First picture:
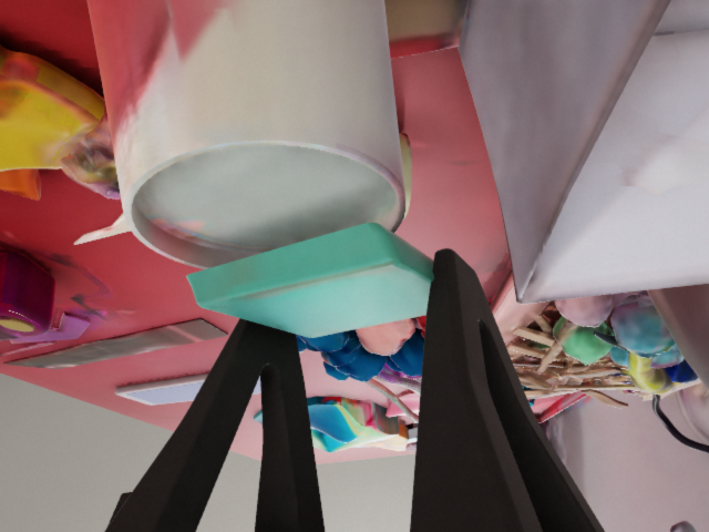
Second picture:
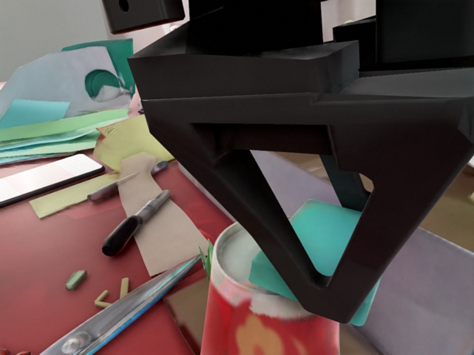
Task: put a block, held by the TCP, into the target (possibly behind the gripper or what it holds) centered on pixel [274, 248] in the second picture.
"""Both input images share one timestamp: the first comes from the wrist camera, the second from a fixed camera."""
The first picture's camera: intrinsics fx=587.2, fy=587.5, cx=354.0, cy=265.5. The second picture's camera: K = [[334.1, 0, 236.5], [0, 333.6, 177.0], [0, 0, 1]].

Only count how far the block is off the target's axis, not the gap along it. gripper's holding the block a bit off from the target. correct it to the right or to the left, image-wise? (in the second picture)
to the left

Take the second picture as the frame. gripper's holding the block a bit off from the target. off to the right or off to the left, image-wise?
to the right

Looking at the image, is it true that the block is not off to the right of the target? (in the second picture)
No

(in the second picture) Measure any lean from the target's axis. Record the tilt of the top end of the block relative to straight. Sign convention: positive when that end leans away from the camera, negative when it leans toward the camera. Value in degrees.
-2°

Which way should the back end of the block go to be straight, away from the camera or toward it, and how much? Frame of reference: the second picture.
Away from the camera, 2 degrees.

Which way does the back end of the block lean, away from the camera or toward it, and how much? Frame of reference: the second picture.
Toward the camera, 2 degrees.

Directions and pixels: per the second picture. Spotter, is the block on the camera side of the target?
Yes
